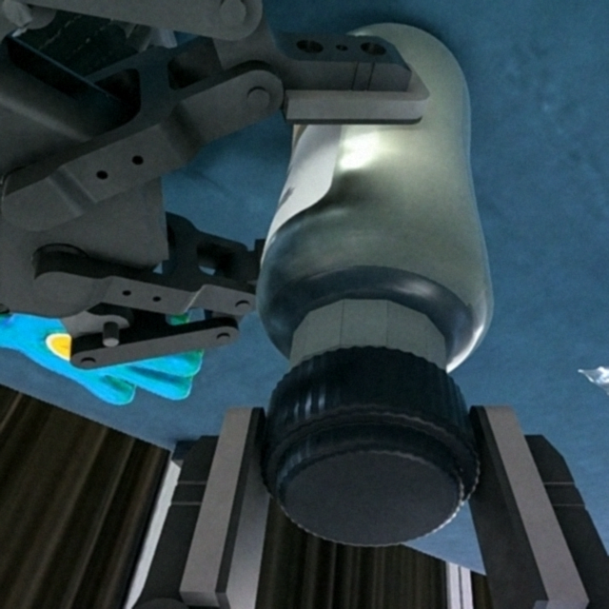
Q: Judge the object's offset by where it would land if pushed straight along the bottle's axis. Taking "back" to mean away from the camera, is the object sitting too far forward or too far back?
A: too far forward

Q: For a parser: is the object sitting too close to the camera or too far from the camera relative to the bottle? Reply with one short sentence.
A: It is too close to the camera.

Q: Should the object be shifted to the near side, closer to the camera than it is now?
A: No

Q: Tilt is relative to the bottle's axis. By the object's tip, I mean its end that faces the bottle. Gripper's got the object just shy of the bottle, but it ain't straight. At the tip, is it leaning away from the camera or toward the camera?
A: Away

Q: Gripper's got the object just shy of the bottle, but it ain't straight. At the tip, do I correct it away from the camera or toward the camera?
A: Toward

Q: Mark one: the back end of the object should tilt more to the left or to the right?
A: left
